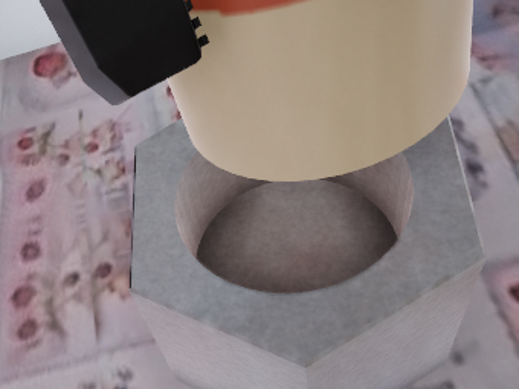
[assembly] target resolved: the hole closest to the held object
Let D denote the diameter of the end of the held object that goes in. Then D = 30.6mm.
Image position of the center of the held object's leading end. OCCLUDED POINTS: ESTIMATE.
(317, 85)
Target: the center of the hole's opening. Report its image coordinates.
(288, 192)
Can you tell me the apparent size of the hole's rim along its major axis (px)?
240 px
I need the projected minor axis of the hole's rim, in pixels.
187 px
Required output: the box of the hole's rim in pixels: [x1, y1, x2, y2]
[174, 105, 413, 292]
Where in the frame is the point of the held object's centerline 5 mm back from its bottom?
(310, 46)
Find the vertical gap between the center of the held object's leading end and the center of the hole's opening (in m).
0.0243 m
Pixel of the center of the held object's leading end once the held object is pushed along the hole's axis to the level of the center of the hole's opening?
(319, 212)
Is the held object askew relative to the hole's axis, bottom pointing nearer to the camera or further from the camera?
nearer
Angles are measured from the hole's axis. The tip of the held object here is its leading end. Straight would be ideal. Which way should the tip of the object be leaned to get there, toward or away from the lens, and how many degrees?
Away from the lens, 9°
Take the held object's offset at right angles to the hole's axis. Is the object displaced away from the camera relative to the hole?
No
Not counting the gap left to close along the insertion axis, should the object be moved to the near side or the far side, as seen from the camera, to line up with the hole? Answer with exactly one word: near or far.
far
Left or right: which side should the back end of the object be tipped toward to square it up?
Right
